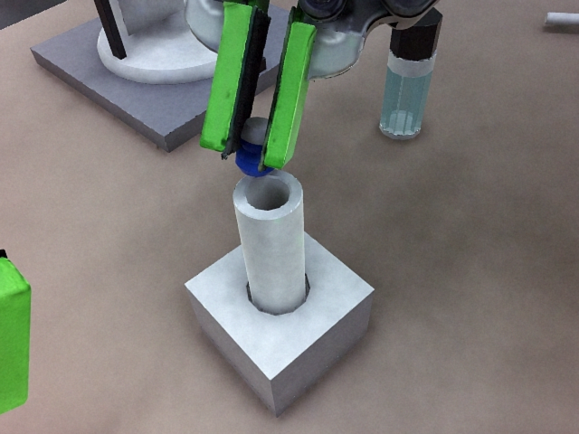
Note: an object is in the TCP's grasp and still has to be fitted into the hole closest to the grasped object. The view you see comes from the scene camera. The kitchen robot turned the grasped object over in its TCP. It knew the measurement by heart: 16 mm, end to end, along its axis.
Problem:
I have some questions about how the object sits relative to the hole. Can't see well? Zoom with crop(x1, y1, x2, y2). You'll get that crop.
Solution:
crop(210, 110, 330, 230)
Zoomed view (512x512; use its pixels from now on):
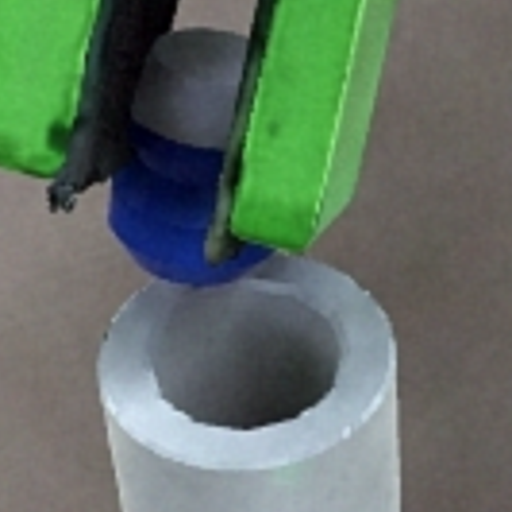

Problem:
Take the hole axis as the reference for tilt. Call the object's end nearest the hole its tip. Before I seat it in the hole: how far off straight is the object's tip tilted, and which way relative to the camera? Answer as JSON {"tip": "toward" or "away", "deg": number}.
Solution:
{"tip": "toward", "deg": 14}

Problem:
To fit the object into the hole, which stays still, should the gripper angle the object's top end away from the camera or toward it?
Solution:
Angle the top end 14 degrees toward the camera.

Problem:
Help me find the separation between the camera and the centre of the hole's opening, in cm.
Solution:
15.0 cm

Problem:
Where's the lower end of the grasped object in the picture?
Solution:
(190, 253)

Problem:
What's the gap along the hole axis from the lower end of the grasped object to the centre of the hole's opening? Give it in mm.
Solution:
2.2 mm

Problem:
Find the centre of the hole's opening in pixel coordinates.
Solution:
(246, 352)

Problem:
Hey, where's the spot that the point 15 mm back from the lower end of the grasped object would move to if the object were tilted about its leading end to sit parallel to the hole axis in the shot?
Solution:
(170, 96)

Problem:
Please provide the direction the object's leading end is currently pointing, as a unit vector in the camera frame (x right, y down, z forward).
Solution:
[-0.16, 0.81, 0.56]

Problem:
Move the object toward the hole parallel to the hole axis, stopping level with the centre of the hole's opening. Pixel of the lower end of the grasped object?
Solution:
(193, 275)

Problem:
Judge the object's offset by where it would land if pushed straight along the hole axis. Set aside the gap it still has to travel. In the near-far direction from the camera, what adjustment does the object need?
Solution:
Move it nearer the camera.

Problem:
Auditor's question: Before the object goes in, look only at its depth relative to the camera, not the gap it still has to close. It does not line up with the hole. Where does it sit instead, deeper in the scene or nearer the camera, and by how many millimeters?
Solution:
Deeper in the scene, 8.7 mm

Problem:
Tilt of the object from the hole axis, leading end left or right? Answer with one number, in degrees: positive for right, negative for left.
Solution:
-13

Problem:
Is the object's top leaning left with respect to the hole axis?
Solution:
No
